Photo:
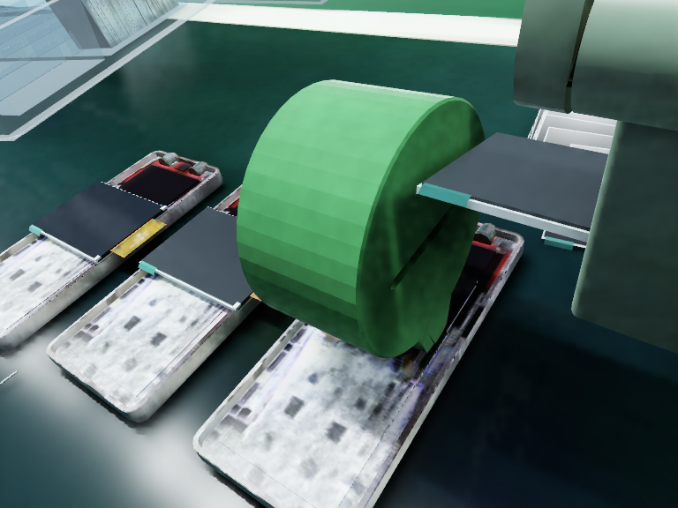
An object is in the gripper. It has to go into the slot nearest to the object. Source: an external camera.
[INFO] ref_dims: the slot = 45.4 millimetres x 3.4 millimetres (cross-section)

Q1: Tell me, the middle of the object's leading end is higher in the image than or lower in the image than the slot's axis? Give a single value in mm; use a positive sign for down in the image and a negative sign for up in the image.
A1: -20.1
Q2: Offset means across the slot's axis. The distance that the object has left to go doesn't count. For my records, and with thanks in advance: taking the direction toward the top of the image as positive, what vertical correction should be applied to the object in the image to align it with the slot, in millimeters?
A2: -20.1 mm
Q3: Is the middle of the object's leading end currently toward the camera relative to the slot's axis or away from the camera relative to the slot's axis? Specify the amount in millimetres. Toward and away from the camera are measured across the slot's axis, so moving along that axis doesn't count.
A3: Toward, 12.5 mm
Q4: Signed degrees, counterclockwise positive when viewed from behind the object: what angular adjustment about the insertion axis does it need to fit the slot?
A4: +14
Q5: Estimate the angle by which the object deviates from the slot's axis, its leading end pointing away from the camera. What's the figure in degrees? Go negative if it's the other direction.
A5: 0
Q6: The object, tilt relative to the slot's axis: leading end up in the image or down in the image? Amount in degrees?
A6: Up, 1°
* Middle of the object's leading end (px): (457, 159)
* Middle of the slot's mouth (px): (432, 234)
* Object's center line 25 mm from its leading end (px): (563, 183)
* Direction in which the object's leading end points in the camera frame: [-0.80, -0.30, 0.51]
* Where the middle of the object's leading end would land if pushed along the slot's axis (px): (435, 155)
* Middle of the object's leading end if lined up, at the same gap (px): (452, 240)
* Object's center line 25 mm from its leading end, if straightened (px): (563, 181)
